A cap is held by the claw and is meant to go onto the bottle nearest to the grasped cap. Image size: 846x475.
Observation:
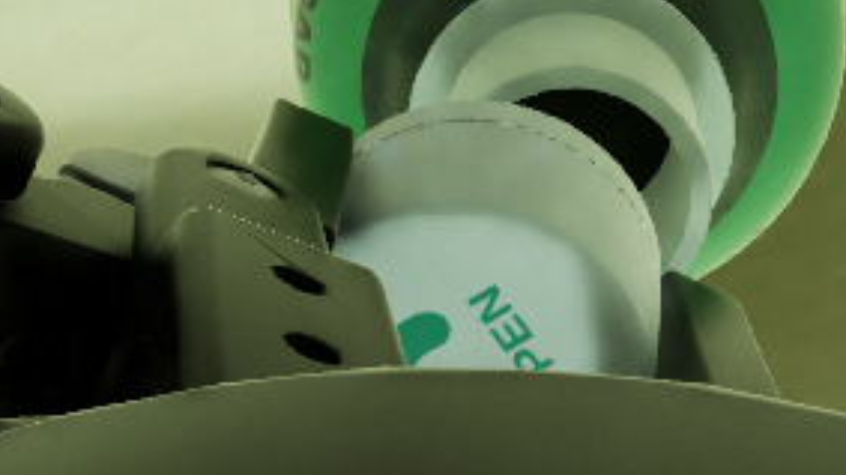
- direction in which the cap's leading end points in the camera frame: [0.10, -0.32, 0.94]

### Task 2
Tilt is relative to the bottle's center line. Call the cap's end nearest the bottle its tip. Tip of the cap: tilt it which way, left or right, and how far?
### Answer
2° to the left

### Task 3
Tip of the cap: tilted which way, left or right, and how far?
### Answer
2° to the right
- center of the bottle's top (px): (572, 200)
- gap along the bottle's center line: 13.5 mm
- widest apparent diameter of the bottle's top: 281 px
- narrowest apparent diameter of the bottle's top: 263 px

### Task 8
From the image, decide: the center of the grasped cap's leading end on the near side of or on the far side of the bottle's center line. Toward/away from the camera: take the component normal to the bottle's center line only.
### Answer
far side

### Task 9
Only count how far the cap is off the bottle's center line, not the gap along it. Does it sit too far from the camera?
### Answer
Yes.
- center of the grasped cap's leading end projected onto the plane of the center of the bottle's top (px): (482, 213)
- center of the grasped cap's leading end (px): (478, 267)
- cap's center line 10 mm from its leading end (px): (469, 321)

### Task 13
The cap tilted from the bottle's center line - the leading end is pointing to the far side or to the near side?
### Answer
near side
